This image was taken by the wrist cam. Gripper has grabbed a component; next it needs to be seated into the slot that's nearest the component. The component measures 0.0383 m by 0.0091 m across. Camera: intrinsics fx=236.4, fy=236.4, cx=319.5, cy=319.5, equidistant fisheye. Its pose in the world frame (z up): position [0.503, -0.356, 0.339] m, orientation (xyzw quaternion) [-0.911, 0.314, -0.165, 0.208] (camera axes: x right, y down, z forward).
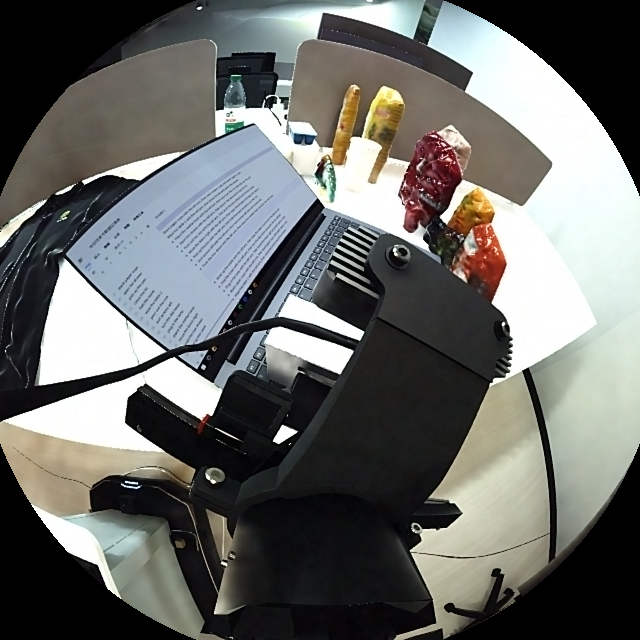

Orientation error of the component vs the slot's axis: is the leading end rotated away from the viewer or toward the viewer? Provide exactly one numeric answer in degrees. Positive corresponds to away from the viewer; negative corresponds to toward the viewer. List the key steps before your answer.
If it were straight, the component would be seen about 74° from end-on
It's seen about 67° from end-on
Its tail end leans 74 - 67 = 7° toward the viewer, so its leading end points away from the viewer
Answer: 7

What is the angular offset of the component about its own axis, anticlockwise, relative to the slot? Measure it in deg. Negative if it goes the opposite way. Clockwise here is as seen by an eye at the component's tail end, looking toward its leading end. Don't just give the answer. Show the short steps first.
Across its leading end, its midline runs from [297, 372] to [341, 393]
Matched to the slot, that would run from [296, 374] to [342, 392]
So it's rolled about 9° clockwise
Answer: -9

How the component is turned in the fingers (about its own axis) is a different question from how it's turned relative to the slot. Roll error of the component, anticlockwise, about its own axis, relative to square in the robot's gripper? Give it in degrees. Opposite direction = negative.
-1

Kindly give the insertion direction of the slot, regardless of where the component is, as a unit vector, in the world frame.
[0.87, 0.49, 0.00]

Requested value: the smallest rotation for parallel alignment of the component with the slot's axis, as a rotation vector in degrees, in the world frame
[3, -6, 0]

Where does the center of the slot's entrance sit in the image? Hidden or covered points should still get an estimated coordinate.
[322, 377]

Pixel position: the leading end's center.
[319, 383]

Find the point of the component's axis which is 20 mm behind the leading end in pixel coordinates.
[311, 407]

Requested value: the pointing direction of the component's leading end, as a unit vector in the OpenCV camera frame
[0.31, -0.73, 0.61]

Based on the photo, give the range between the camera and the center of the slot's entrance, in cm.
17.7 cm

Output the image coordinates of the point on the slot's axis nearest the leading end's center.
[320, 382]

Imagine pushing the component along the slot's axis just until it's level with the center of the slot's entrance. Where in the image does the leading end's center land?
[321, 379]

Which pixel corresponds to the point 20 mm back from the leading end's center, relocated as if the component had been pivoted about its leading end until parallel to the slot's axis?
[310, 407]
